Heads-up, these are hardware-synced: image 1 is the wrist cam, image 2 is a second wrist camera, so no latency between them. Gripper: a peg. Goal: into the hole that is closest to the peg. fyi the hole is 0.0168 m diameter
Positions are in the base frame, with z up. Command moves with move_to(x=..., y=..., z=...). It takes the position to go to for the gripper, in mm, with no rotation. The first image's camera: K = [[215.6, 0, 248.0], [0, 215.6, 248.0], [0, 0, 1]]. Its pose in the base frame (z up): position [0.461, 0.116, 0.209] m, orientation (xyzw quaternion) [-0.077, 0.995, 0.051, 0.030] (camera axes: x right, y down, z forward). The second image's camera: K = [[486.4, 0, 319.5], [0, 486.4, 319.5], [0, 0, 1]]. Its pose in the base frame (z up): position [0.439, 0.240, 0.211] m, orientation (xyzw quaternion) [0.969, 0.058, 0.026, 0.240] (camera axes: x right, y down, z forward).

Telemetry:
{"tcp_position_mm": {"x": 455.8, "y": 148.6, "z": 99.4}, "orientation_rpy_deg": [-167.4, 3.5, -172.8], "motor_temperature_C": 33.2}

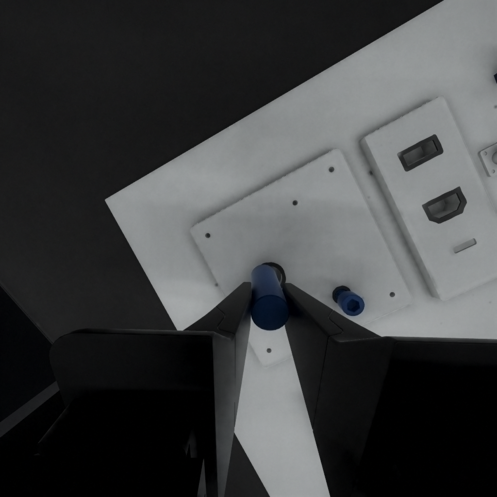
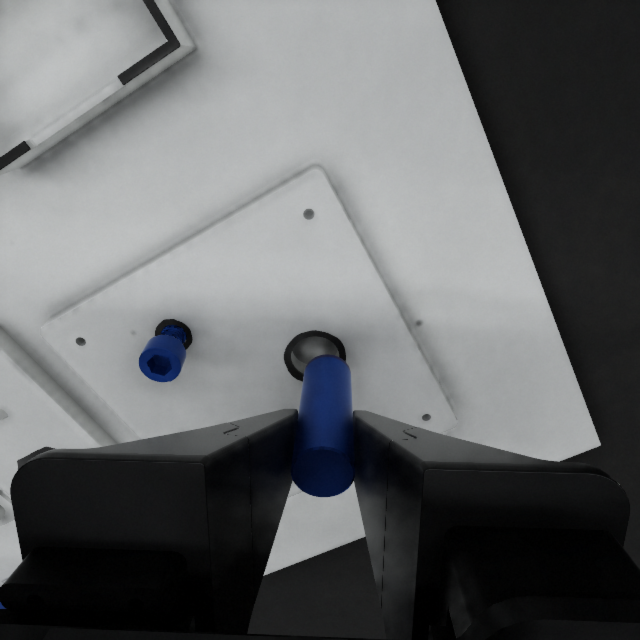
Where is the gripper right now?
{"x": 455.8, "y": 148.6, "z": 99.4}

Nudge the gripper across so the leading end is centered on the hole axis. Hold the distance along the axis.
move_to(x=451.3, y=150.8, z=99.4)

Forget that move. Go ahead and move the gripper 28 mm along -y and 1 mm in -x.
move_to(x=454.8, y=120.6, z=99.4)
